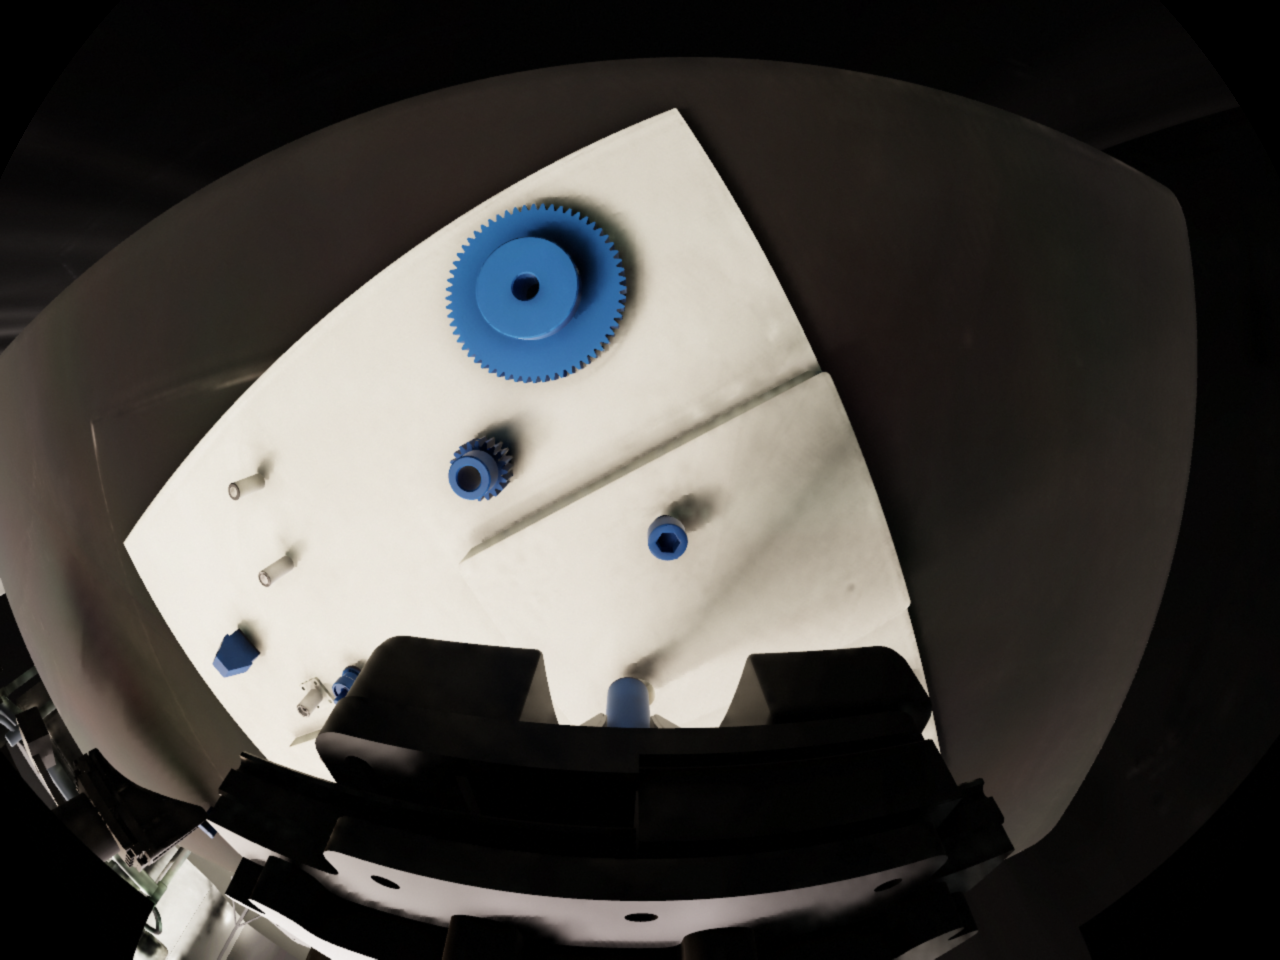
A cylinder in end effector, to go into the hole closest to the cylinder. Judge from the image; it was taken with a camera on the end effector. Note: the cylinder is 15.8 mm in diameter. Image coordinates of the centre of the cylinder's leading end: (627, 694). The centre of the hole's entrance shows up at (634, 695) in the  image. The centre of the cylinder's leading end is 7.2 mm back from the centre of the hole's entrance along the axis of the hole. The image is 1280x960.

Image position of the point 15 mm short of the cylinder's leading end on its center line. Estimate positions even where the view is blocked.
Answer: (627, 714)

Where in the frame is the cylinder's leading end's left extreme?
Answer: (607, 693)

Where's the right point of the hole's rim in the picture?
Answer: (655, 694)

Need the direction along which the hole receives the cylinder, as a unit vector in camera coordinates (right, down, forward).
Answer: [-0.02, -0.24, 0.97]

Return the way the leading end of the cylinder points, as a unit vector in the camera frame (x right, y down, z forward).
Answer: [-0.02, -0.08, 1.00]

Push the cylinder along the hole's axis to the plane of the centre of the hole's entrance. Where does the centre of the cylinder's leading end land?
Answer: (627, 683)

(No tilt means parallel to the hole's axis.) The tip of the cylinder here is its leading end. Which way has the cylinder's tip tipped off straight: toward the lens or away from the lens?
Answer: Away from the lens, by 9°.

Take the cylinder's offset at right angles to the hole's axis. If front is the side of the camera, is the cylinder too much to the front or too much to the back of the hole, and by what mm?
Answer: Too much to the front, 6 mm.
